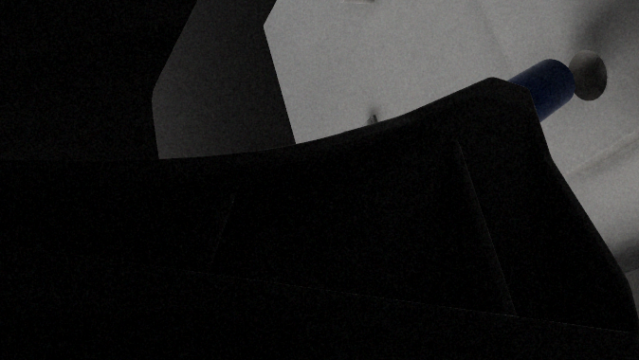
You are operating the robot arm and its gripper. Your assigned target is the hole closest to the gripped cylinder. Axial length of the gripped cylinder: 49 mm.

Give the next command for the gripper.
Swing the gripped cylinder's rear end 15° up in the image and 11° away from the camera, pivoting on its leading end. Move the gripped cylinder 1.0 mm up in the image and 2.2 mm towards the camera. Then push it straight in.
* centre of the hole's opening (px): (586, 75)
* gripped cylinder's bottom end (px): (553, 81)
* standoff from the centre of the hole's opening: 14.0 mm
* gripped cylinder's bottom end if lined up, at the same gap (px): (558, 78)
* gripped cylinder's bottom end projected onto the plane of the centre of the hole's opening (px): (581, 79)
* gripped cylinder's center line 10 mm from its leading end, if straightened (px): (531, 84)
